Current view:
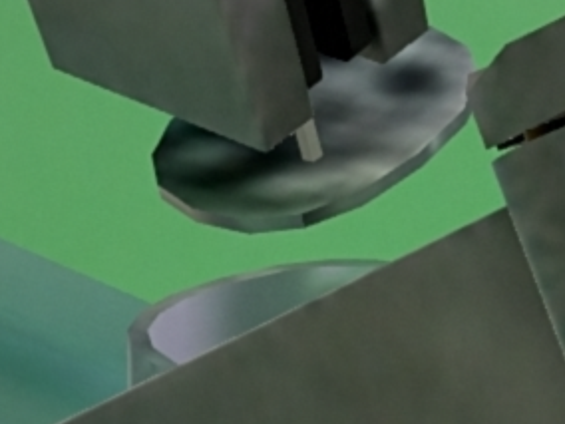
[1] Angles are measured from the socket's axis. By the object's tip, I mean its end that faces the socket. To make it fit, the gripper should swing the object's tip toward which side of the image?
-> Left

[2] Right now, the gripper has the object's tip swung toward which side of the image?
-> Right

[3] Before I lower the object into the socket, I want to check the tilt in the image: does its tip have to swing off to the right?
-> No

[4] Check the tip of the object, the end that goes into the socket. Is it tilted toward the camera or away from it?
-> Away from it

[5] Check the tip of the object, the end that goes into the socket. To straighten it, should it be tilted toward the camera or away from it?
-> Toward the camera
